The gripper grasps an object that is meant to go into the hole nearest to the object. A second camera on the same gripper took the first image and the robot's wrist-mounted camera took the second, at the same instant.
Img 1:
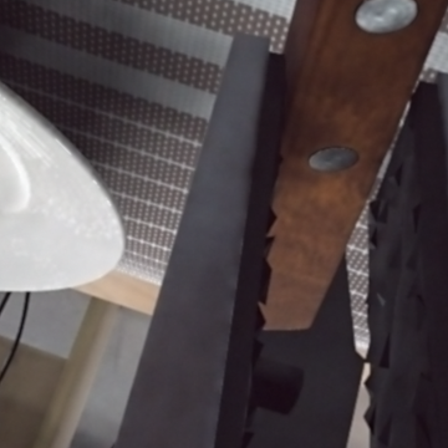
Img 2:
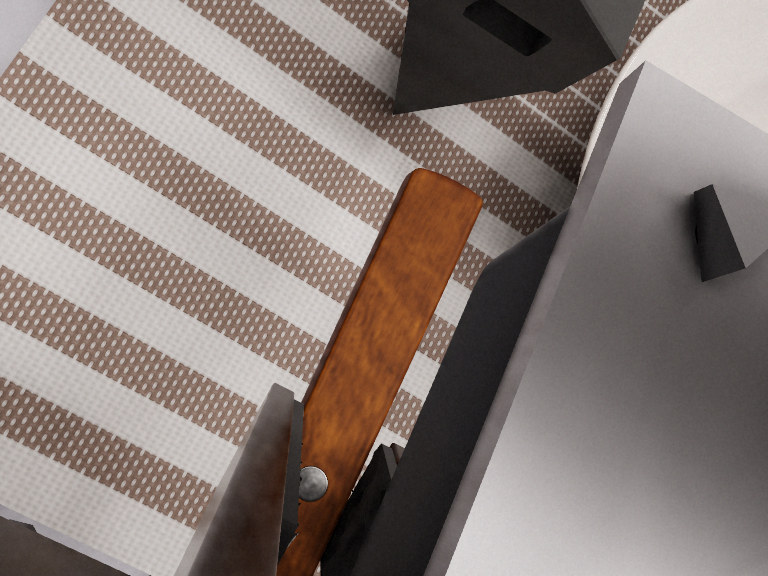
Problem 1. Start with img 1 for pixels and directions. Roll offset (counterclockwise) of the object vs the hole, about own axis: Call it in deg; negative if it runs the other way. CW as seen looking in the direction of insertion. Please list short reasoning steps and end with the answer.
Across its leading end, its midline runs from (227, 304) to (313, 305)
Matched to the hole, that would run from (229, 293) to (312, 317)
So it's rolled about 17° counterclockwise
So: +17

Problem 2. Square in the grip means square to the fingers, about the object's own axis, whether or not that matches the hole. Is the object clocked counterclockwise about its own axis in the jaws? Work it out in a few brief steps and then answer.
Across its leading end, its midline runs from (227, 304) to (313, 305)
Square in the fingers, that would run from (228, 298) to (313, 312)
So it's rolled about 10° counterclockwise
So: yes

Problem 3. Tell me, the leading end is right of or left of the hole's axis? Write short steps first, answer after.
Leading end at (270, 305), hole at (261, 382)
Gap along the axis ≈ 34.7 mm
Pushed straight in, it lands at (250, 374)
Its miss has a component of 13.3 px left
Scale that way ≈ 4.86 px/mm
Offset = 13.3 / 4.86 = 2.7 mm
So: left

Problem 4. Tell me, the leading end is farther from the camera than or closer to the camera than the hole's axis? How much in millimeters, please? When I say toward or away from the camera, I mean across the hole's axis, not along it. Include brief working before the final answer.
Img 1: leading end at (270, 305), hole at (261, 382)
Img 2: leading end at (445, 185), hole at (506, 26)
Let g be the gap along the axis, d the offset away from img 1's camera, and s the offset to the right in img 1
s ≈ -2.7 mm
In img 1 it looks 13.0 mm out along the axis: 0.35 g + 0.93 d + 0.02 s = 13.0
In img 2 it looks 30.7 mm out along the axis: 0.86 g + 0.49 d - 0.15 s = 30.7
Solving: g = 34.7 mm, d = 1.0 mm
So: farther, 1.0 mm

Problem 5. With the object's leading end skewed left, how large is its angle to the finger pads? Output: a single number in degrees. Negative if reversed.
-1

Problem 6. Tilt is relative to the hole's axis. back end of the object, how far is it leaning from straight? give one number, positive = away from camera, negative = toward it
-3°

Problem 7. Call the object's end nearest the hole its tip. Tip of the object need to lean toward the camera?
Yes

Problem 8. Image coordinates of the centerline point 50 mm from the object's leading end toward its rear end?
(317, 167)

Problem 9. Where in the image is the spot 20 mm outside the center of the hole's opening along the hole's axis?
(273, 345)

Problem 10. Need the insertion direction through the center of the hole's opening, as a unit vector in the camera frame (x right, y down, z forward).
[-0.12, 0.50, 0.86]

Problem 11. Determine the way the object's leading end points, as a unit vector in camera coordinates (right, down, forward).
[-0.12, 0.44, 0.89]

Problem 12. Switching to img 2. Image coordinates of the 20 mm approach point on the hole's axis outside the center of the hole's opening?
(466, 111)

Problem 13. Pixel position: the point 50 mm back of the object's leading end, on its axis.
(335, 425)

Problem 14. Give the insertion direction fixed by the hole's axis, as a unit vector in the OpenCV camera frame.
[0.41, -0.89, 0.20]

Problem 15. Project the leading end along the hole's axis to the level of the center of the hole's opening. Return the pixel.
(514, 35)

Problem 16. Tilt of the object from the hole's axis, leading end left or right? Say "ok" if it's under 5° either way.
ok
